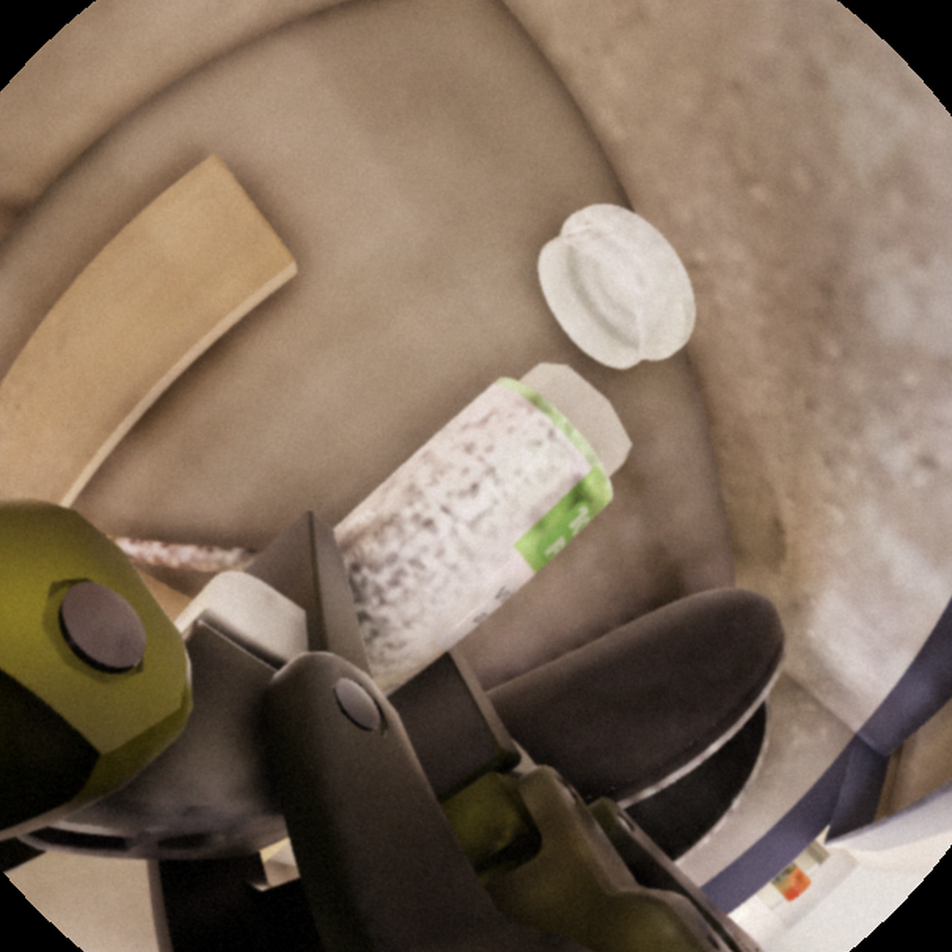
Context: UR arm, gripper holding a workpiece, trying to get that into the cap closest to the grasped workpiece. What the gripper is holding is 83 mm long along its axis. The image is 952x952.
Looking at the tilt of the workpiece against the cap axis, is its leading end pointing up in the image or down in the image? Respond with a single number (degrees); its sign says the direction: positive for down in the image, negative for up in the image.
-5
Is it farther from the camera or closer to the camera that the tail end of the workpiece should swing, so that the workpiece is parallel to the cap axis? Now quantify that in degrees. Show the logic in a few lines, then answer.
If it were straight, the workpiece would be seen about 69° from end-on
It's seen about 69° from end-on
Its tail end leans 69 - 69 = 0°
Answer: 0 degrees
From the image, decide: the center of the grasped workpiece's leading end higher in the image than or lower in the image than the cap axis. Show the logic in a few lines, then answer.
Leading end at (583, 413), cap at (586, 306)
Gap along the axis ≈ 13.4 mm
Pushed straight in, it lands at (633, 374)
Its miss has a component of 82.9 px down in the image
Scale that way ≈ 5.26 px/mm
Offset = 82.9 / 5.26 = 15.8 mm
Answer: Lower
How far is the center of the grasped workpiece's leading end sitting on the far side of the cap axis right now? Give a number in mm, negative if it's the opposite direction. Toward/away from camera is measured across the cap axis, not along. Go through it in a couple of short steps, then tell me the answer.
Leading end at (583, 413), cap at (586, 306)
Gap along the axis ≈ 13.4 mm
Pushed straight in, it lands at (633, 374)
Its miss has a component of 1.2 px farther from the camera
Scale that way ≈ 2.53 px/mm
Offset = 1.2 / 2.53 = 0.5 mm
Answer: 0.5
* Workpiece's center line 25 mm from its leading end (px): (481, 505)
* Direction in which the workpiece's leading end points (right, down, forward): [0.75, -0.66, 0.05]
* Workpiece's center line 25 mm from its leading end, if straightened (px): (473, 495)
